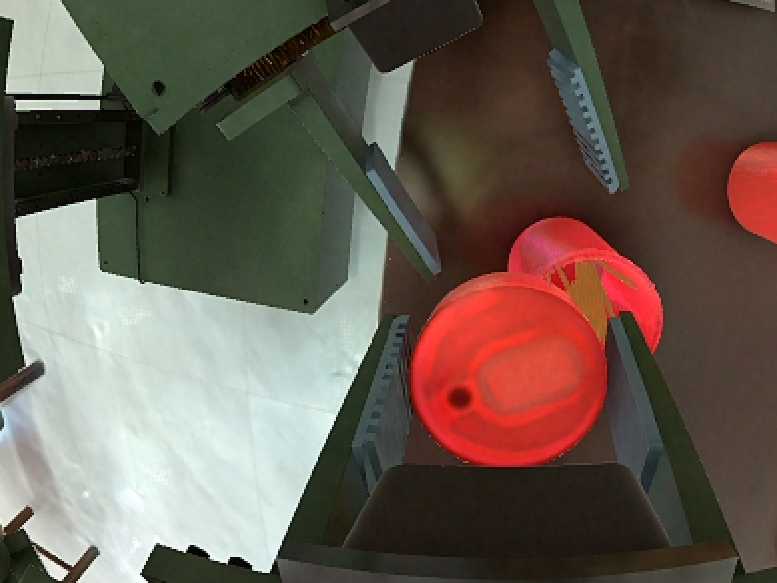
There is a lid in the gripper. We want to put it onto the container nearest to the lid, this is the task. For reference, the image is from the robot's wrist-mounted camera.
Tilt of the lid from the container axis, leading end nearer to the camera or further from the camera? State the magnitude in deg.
9 degrees further
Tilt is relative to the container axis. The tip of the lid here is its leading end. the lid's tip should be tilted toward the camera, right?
yes
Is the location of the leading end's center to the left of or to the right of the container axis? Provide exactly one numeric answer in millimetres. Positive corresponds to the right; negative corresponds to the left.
-26.4
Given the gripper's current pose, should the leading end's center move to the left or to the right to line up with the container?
Right
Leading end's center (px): (507, 358)
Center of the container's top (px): (590, 328)
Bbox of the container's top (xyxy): [514, 253, 663, 395]
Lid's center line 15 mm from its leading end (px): (507, 374)
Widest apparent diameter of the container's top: 152 px
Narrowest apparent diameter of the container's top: 138 px
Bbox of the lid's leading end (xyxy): [421, 271, 594, 436]
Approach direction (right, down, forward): [0.03, -0.26, 0.97]
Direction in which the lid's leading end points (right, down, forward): [0.06, -0.11, 0.99]
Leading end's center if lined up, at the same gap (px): (596, 339)
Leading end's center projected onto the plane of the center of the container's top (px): (506, 346)
